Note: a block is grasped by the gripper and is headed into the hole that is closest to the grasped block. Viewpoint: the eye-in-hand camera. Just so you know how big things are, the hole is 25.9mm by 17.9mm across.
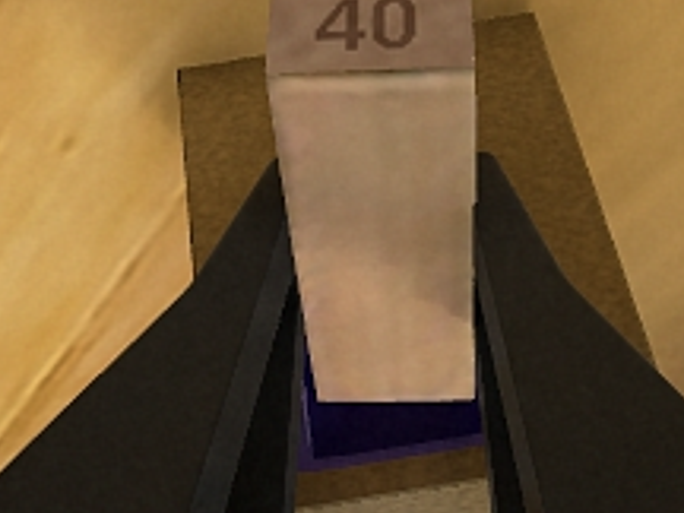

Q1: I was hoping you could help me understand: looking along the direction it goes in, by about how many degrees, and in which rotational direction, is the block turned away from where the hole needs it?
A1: 9° clockwise

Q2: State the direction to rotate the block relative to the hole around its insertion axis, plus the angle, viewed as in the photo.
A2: counterclockwise, 9°

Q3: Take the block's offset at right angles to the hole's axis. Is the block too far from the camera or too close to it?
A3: Too far from the camera, by 1.9 mm.

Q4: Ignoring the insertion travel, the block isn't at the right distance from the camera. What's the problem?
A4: It's too far from the camera.

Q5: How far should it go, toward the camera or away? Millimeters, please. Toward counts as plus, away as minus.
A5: +1.9 mm

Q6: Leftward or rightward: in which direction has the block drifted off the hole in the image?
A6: Rightward
